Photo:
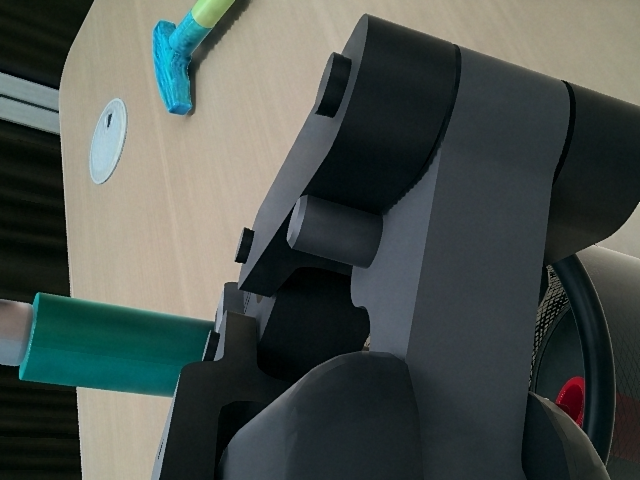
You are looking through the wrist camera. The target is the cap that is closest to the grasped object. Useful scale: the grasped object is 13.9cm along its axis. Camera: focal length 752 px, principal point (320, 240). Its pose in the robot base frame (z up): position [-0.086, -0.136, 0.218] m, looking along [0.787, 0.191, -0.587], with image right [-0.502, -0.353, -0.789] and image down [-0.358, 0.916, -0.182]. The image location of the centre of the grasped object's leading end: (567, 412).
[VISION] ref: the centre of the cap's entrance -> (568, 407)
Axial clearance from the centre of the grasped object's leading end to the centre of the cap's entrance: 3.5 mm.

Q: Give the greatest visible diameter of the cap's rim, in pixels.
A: 48 px
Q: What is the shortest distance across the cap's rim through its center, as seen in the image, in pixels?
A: 22 px
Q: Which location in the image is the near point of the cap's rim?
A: (579, 411)
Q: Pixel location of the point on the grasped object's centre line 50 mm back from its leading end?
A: (396, 387)
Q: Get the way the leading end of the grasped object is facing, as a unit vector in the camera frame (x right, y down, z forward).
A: [0.89, 0.20, 0.40]
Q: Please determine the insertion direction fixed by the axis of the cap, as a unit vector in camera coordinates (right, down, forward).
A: [0.94, 0.34, 0.08]
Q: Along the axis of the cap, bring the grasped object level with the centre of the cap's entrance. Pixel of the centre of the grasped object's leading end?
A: (580, 416)
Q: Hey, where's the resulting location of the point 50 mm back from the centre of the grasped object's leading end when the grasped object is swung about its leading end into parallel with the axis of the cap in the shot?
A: (381, 345)
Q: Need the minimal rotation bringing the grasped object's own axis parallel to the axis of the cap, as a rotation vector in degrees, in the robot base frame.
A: [3, 20, -2]
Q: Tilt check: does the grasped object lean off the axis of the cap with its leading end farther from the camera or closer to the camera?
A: Farther
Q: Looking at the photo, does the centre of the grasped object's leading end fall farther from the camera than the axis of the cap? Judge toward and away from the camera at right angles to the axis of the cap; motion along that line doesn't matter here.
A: No
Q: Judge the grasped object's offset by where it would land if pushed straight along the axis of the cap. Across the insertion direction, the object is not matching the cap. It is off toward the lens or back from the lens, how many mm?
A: Toward the lens, 7.3 mm.
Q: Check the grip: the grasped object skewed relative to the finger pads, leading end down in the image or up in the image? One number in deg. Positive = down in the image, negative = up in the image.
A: 0
